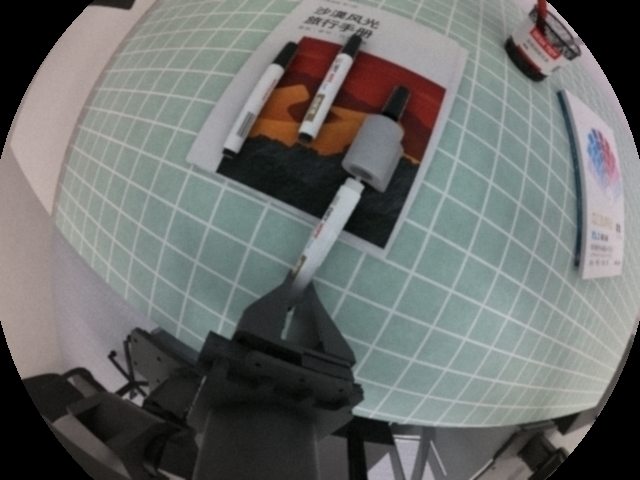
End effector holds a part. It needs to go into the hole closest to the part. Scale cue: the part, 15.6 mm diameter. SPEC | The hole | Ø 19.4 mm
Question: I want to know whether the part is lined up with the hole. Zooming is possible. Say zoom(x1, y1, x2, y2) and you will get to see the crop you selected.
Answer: zoom(300, 150, 400, 250)
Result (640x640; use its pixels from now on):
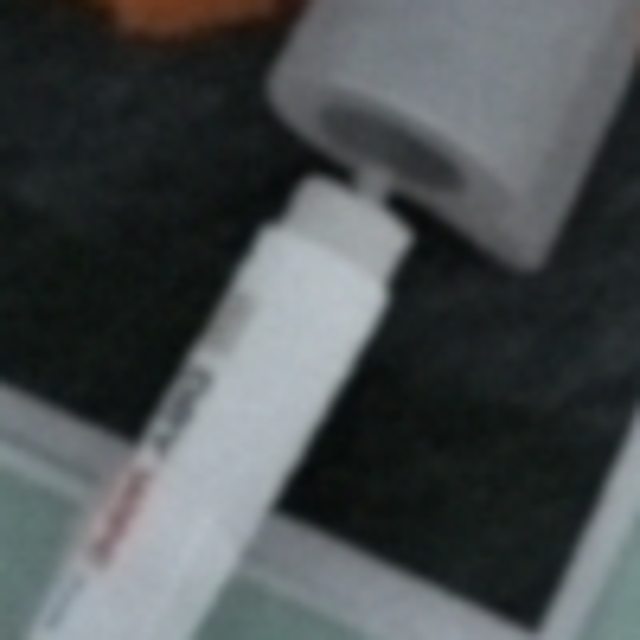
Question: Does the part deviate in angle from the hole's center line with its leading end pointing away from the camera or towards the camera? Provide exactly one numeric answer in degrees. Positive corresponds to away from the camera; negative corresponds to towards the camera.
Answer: -2
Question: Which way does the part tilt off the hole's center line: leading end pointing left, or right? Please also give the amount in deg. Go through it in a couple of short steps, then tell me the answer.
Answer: Leading end at (383, 165)
50 mm back along its center line: (164, 543)
If it were straight, that would be at (184, 554)
The difference has a component of 23.0 px left
At about 8.89 px/mm, that's 23.0 / 8.89 = 2.6 mm
Its back end leans asin(2.6 / 50) = 3° that way, so its leading end points right
Final answer: Right, 3°
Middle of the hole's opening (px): (391, 149)
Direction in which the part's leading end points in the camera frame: [0.50, -0.86, -0.09]
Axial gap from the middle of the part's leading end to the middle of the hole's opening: 2.0 mm
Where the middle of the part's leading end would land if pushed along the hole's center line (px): (390, 150)
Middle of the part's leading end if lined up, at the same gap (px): (383, 164)
